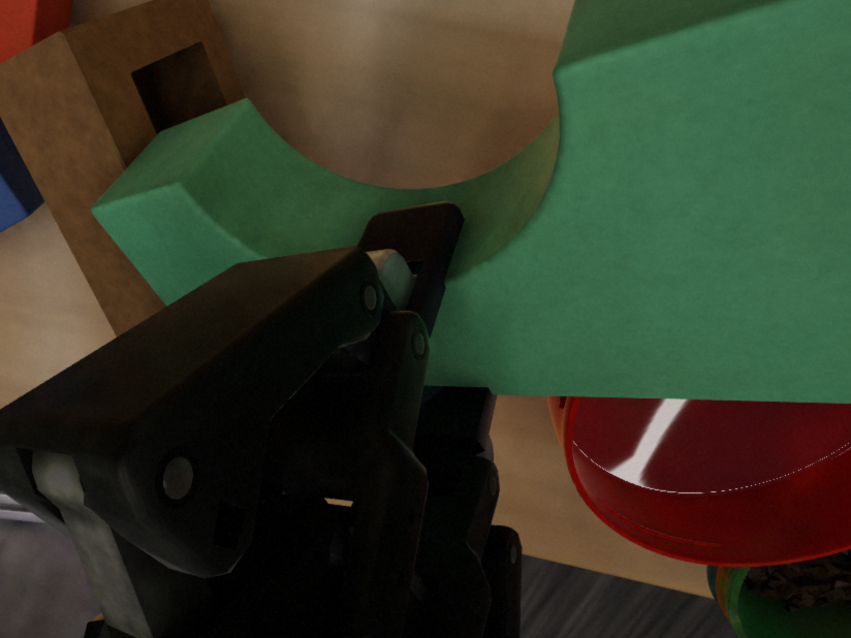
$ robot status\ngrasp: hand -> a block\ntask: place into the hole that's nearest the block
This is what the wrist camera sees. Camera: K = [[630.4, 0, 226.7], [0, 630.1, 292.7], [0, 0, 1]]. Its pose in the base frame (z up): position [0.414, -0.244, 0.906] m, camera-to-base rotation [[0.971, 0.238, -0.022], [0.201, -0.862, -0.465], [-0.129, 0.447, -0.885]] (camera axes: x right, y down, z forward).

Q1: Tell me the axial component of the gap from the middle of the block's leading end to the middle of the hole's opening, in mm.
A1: 4.8 mm
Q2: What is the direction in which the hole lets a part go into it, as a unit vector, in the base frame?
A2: [-0.75, -0.51, -0.42]
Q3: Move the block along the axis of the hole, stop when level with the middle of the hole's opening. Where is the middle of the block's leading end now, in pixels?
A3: [184, 265]
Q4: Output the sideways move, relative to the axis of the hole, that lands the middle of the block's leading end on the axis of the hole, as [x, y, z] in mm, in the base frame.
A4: [0.2, 24.8, -30.4]
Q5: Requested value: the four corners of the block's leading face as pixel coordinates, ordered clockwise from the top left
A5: [159, 130], [277, 303], [229, 388], [85, 210]
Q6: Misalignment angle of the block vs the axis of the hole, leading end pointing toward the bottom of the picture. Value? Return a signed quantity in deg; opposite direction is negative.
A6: 1
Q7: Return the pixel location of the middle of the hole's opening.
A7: [213, 165]
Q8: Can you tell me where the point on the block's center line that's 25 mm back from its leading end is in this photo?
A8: [255, 254]
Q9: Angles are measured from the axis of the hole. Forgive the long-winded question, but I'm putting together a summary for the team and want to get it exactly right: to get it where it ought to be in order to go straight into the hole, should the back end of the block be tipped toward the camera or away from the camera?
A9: Away
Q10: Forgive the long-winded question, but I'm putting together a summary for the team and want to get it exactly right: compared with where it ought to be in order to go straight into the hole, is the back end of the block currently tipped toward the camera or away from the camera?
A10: Toward
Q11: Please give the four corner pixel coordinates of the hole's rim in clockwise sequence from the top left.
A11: [129, 72], [202, 40], [278, 236], [225, 290]
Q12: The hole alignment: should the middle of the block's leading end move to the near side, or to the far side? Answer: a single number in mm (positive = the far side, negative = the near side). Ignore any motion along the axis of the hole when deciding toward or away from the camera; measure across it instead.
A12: 25.2
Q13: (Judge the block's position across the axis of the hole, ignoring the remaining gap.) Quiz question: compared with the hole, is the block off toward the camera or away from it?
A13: Toward it
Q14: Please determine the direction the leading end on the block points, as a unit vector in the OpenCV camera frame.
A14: [-0.73, 0.08, 0.68]
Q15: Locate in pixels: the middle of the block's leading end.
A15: [195, 264]
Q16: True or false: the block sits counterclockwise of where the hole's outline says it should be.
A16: True.
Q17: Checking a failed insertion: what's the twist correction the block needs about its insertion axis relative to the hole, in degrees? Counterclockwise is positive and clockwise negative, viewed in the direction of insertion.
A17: -13°
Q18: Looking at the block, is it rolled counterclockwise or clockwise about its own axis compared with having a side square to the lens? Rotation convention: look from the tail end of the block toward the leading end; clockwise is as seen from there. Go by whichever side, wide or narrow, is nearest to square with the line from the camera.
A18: counterclockwise
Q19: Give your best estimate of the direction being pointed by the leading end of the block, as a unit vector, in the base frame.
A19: [-0.70, -0.53, -0.48]
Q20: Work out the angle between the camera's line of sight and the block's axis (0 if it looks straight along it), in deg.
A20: 44°
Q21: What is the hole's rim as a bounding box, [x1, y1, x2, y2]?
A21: [129, 40, 278, 290]
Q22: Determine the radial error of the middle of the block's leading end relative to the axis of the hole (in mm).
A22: 39.3 mm
